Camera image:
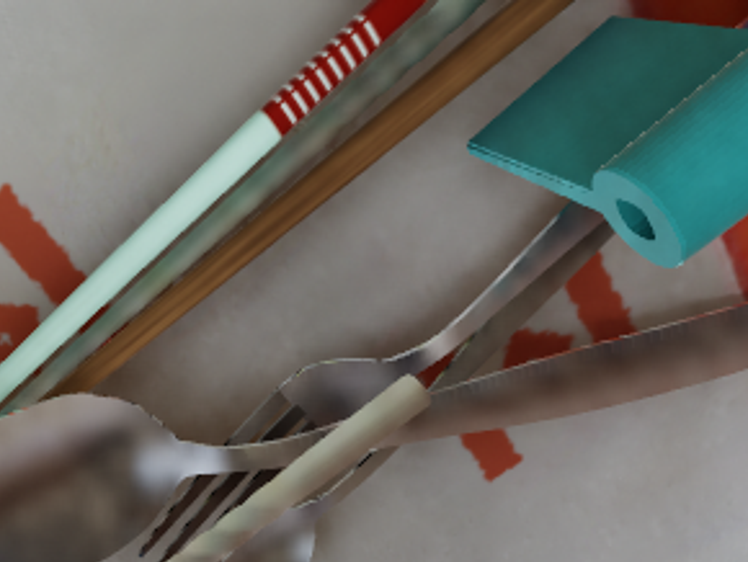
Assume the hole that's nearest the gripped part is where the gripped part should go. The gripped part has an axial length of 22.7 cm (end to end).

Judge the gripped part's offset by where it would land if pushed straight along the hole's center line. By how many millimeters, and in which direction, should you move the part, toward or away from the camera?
4.8 mm away from the camera
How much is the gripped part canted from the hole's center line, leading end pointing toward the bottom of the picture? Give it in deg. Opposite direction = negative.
1
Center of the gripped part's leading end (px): (421, 386)
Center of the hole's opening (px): (635, 219)
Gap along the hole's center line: 36.1 mm
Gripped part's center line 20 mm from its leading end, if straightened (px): (314, 469)
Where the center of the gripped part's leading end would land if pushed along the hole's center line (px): (645, 211)
